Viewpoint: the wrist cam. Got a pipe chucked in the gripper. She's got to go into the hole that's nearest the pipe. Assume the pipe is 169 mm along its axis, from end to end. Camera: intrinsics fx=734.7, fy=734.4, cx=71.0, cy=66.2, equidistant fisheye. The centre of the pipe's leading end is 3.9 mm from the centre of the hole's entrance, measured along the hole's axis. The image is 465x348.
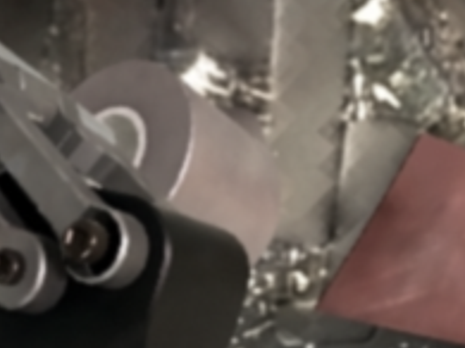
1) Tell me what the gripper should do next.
Swing the pipe's tail end 4° toward the bottom of the picture and 9° to the near side, pivoting on its leading end. Shift the pipe 3.0 mm toward the top of the picture. Then guide it straight in.

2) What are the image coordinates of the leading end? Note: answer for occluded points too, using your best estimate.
(89, 156)

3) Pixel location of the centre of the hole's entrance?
(103, 153)

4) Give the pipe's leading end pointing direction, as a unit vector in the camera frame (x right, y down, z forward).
[0.70, 0.56, 0.45]

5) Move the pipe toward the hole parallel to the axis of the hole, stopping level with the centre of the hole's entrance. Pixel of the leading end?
(97, 161)
